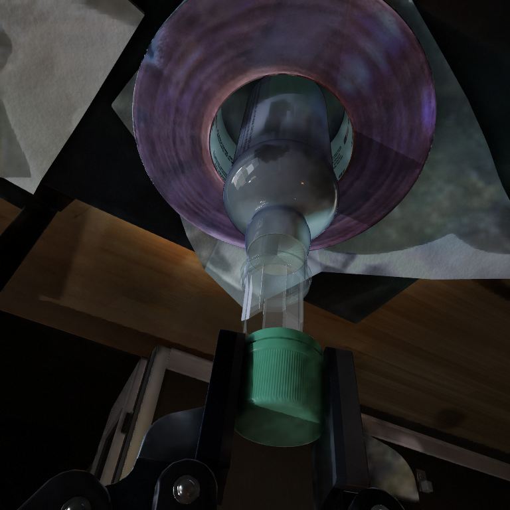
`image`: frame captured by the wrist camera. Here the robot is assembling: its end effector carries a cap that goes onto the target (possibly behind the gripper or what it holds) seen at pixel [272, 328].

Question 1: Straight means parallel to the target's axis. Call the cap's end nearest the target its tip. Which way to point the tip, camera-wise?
Toward the camera.
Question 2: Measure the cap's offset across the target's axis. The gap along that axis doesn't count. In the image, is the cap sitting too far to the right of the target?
Yes
